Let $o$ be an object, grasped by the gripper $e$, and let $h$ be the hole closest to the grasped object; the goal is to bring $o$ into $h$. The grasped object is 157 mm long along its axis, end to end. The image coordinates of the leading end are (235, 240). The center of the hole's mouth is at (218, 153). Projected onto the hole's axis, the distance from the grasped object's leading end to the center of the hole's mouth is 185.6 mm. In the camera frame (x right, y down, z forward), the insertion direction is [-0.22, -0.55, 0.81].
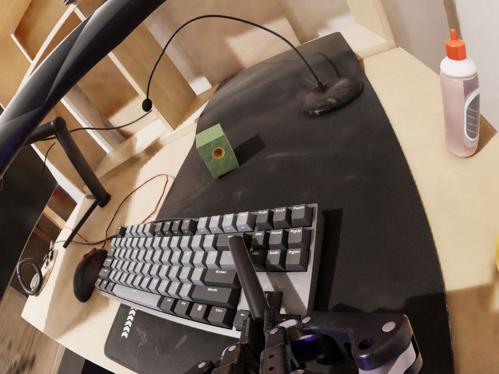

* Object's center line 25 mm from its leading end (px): (242, 260)
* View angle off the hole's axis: 26.9°
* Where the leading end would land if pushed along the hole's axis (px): (213, 152)
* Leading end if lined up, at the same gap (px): (243, 240)
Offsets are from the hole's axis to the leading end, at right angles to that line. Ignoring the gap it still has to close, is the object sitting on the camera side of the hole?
Yes
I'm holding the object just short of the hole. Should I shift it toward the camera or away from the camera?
I should shift it away from the camera.
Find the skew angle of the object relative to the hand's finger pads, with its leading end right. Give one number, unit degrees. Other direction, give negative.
-0.3
